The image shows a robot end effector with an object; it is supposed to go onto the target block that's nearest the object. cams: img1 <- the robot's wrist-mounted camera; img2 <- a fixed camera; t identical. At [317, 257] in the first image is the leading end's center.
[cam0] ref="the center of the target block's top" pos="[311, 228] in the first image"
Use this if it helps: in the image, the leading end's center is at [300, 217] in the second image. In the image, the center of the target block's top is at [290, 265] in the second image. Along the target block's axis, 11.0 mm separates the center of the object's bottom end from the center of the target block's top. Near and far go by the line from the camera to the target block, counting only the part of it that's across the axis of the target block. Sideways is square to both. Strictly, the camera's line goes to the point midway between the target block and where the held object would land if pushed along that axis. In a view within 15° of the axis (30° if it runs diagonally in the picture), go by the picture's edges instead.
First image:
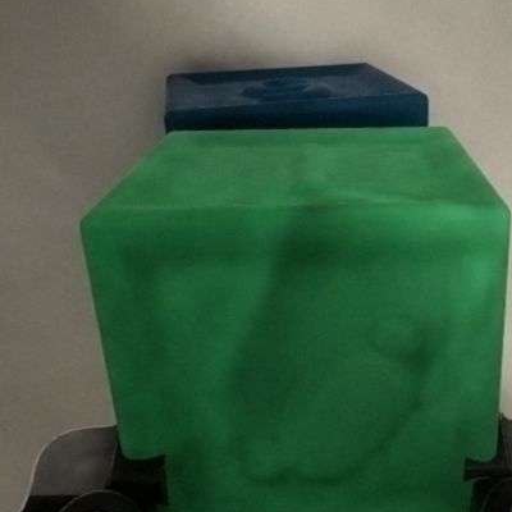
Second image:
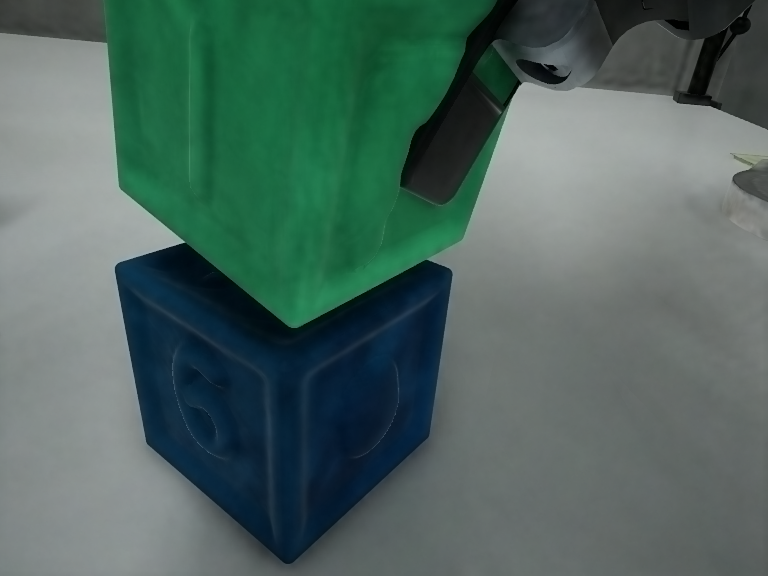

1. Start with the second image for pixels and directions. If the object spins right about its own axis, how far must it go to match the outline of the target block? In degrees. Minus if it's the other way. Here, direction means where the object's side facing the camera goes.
1

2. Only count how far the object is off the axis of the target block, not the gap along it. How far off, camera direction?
1.2 mm too far from the camera.

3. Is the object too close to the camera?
No.

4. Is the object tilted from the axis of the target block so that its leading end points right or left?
Left

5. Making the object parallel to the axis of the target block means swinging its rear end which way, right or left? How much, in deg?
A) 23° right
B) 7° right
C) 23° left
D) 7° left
D

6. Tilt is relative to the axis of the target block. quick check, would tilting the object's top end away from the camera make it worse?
no

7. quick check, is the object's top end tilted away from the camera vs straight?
no
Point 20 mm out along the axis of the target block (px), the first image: [328, 262]
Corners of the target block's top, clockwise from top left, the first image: [161, 111], [430, 93], [429, 320], [198, 354]
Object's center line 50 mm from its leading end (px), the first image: [309, 385]
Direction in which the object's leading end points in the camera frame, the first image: [-0.08, -0.40, 0.91]
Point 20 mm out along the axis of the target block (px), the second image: [290, 179]
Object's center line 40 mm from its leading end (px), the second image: [328, 25]
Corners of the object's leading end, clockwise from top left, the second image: [115, 190], [305, 147], [464, 242], [292, 335]
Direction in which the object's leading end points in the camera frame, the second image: [-0.22, 0.78, 0.58]
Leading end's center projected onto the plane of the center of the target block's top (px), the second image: [300, 262]
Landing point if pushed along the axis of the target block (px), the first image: [309, 238]
